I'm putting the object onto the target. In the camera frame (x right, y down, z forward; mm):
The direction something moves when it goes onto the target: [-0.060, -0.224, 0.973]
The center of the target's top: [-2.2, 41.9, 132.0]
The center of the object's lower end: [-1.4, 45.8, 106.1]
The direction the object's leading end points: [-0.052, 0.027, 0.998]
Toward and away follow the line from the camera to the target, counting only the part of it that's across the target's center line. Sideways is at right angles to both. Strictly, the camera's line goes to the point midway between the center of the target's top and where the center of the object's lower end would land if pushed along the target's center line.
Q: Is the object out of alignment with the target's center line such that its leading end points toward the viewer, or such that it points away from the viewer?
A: Away
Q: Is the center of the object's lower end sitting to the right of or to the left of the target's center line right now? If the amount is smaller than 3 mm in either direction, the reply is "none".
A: none
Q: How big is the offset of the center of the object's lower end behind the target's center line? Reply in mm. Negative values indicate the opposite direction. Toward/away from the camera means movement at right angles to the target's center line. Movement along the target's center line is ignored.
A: -2.1
